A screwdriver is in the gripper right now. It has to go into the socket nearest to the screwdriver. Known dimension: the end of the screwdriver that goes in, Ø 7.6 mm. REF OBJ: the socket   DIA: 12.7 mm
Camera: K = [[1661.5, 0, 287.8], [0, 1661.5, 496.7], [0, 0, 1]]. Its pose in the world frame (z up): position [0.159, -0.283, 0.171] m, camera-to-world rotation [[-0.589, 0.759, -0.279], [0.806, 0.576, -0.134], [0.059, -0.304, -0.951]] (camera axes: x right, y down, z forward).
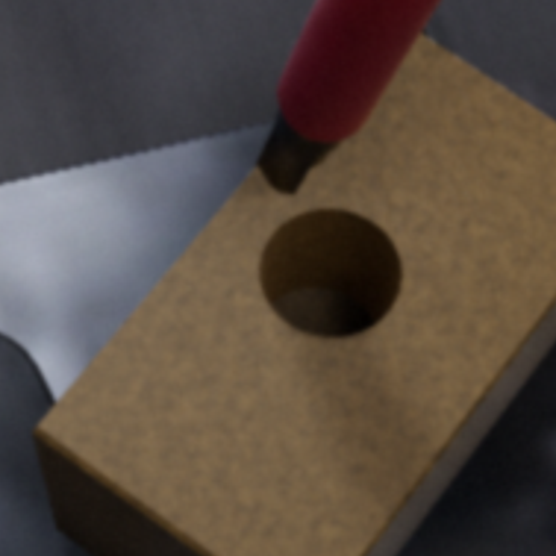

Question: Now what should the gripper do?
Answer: Swing the screwdriver's upper end 11 degrees left, pivoting on its leading end. Move the screwdriver 5.7 mm right and 5.0 mm towards the camera. Then push it straight in.
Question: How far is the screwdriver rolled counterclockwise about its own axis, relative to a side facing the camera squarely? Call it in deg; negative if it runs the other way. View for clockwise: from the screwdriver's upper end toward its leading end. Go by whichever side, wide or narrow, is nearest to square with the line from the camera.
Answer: -11
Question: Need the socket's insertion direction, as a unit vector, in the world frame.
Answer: [0.00, 0.00, -1.00]
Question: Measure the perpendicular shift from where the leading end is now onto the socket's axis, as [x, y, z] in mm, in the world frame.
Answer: [1.7, 7.4, 0.0]
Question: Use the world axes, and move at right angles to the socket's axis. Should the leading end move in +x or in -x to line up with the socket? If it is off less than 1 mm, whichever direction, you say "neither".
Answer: +x
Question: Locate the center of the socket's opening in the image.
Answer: x=330, y=272
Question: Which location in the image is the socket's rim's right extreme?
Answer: x=402, y=283
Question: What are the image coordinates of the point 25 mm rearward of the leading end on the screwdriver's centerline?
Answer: x=359, y=36
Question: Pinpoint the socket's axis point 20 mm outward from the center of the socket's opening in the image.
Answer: x=352, y=160
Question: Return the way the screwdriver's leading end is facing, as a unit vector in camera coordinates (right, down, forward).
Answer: [-0.24, 0.26, 0.94]
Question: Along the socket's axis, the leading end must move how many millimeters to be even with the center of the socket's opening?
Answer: 5.0 mm
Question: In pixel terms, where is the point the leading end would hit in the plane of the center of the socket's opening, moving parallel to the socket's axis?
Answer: x=274, y=212
